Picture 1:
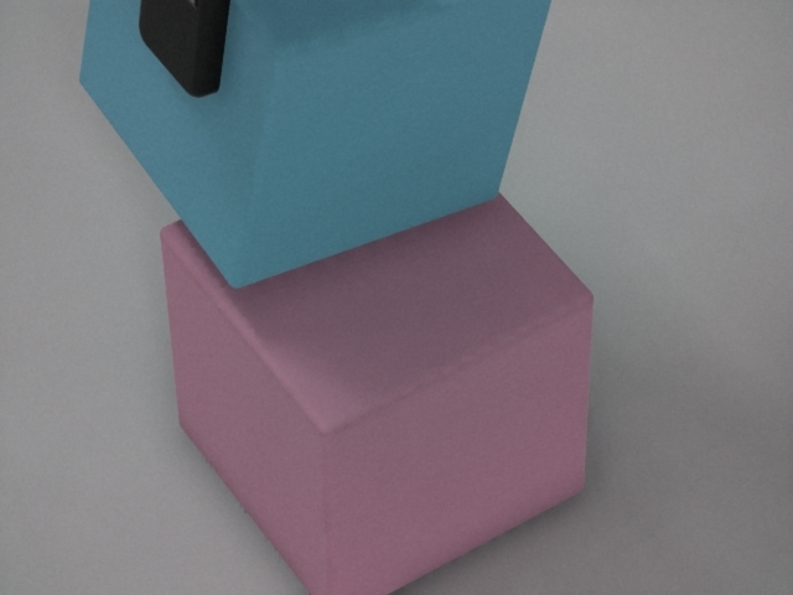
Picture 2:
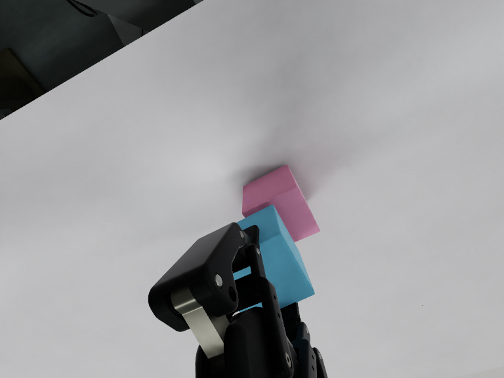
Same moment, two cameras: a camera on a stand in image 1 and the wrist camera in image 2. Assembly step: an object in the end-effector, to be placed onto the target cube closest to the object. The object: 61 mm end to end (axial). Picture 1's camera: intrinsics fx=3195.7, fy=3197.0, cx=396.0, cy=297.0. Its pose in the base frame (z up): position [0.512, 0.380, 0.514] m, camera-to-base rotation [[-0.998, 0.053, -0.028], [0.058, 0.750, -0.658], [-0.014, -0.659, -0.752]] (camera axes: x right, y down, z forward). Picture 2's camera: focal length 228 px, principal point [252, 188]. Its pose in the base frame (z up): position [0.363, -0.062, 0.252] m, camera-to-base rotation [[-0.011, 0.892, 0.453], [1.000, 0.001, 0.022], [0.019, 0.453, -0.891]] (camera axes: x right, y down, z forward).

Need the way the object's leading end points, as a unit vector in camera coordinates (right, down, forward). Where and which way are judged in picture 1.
[-0.17, 0.67, 0.72]

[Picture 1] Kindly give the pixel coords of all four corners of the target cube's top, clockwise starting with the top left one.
[154, 226], [421, 101], [598, 293], [323, 433]

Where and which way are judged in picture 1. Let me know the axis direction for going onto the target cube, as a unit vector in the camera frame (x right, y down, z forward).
[0.01, 0.66, 0.75]

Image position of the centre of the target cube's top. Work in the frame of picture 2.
[282, 222]

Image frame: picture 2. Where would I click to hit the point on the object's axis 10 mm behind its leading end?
[260, 246]

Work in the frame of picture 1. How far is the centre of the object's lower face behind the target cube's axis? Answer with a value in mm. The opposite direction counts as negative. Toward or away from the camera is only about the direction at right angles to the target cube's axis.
22.5

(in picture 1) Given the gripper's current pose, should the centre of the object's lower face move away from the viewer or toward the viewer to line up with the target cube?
toward

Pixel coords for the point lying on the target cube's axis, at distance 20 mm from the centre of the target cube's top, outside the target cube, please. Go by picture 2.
[285, 235]

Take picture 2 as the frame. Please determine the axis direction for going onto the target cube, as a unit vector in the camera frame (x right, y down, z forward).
[-0.02, -0.45, 0.89]

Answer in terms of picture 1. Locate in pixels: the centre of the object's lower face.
[287, 140]

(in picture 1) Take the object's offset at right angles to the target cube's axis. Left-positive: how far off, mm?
15.7 mm

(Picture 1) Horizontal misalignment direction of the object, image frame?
left

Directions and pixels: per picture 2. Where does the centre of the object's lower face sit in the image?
[259, 241]

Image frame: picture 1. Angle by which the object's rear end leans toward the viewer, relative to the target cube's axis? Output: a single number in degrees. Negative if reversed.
-1

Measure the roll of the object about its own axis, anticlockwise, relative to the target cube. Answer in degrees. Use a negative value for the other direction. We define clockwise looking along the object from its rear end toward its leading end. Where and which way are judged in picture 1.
0

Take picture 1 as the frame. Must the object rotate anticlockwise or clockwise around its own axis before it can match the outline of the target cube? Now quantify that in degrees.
0 deg

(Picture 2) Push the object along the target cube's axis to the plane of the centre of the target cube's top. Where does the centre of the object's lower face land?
[259, 235]

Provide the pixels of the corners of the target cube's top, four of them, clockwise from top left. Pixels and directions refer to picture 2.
[241, 213], [297, 186], [321, 231], [269, 254]

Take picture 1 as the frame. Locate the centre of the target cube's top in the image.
[374, 259]

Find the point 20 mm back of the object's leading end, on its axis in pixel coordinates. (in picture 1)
[302, 65]

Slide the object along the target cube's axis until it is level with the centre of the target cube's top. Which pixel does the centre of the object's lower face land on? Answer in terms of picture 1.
[289, 177]

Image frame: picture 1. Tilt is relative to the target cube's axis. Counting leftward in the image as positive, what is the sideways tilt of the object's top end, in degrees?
-11°

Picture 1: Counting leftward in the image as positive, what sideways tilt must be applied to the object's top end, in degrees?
11°
